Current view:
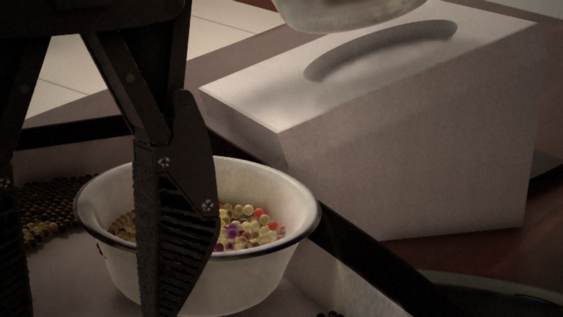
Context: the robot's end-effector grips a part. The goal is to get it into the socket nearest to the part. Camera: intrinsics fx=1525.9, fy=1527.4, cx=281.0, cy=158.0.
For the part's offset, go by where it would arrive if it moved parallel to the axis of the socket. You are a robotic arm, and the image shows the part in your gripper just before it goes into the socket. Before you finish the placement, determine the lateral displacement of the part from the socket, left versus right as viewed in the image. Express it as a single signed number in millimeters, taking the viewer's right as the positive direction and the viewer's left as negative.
-2.0 mm

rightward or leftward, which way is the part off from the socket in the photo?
leftward

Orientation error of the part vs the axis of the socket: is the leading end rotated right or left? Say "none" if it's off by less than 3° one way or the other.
Left

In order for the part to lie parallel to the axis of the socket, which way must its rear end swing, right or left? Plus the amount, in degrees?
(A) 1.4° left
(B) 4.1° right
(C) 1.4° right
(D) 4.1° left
D

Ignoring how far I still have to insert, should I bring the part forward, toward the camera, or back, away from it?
I should bring it back.

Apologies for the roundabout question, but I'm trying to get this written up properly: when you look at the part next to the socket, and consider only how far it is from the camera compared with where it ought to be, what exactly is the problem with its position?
It's too close to the camera

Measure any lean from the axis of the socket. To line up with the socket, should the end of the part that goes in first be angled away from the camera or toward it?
away

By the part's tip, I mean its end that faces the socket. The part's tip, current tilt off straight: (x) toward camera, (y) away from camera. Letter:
x

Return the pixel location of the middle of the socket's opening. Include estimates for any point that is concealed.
(379, 49)

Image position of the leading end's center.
(365, 19)

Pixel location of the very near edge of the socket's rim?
(385, 69)

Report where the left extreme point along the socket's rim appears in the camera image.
(302, 75)

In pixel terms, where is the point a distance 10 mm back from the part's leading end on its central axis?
(361, 1)

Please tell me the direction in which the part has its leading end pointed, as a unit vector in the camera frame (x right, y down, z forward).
[0.25, 0.93, 0.26]

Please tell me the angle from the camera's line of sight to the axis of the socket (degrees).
76.1°

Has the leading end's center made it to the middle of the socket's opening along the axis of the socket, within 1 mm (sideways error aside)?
No

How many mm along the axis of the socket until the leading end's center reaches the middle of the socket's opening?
21.1 mm

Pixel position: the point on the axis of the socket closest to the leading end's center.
(367, 13)

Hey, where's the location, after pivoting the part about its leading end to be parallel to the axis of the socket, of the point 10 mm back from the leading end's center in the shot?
(359, 1)

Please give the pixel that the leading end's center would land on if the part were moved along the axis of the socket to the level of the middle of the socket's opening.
(377, 56)
